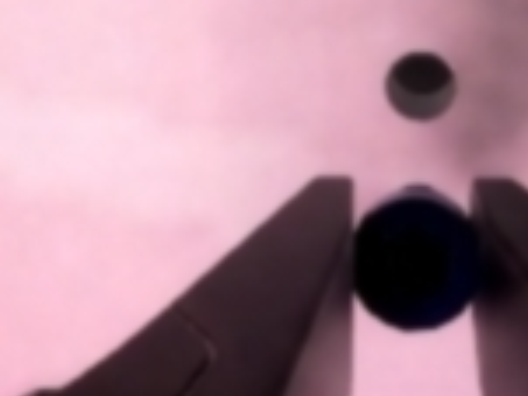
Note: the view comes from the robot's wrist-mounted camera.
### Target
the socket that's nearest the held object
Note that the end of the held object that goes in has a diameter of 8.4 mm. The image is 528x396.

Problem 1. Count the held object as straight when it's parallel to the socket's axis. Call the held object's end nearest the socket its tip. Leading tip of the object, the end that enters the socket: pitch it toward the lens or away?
Toward the lens

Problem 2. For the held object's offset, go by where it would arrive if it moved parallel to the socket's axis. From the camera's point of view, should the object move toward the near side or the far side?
Toward the near side.
